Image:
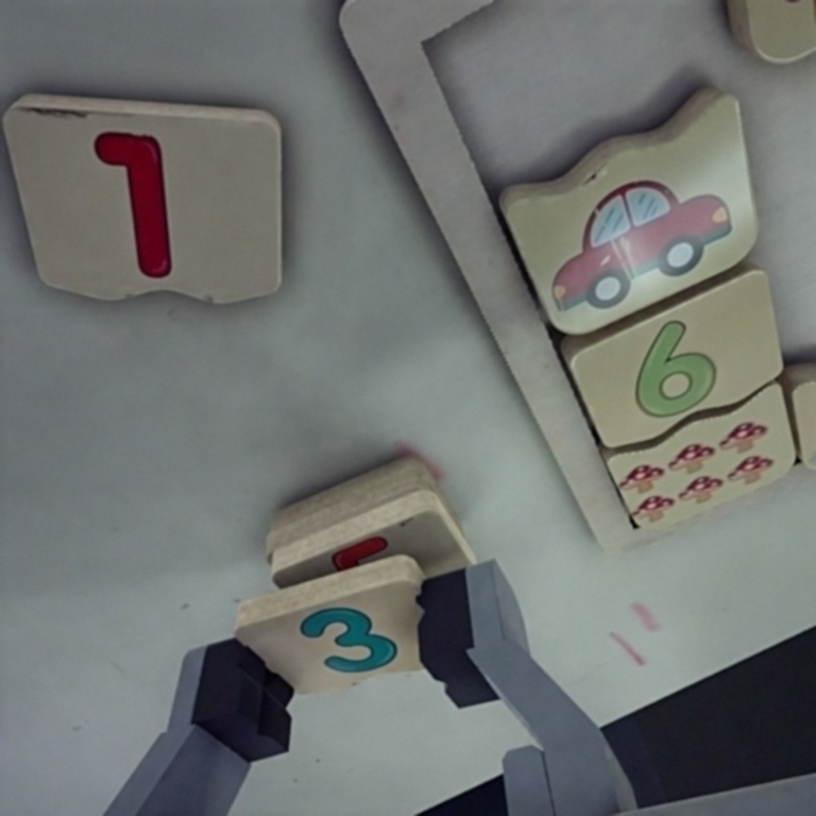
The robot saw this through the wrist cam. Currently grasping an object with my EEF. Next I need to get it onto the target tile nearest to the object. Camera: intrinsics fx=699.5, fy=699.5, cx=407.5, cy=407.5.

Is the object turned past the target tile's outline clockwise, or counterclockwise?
clockwise

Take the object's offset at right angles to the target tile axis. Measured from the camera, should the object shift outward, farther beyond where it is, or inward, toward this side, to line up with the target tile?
Inward

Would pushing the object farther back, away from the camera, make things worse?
Yes

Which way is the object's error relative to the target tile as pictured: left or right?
Left

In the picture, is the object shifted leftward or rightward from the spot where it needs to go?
It's shifted leftward.

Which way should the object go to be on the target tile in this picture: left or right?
right

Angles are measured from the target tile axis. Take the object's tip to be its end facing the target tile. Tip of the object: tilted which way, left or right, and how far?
5° to the right
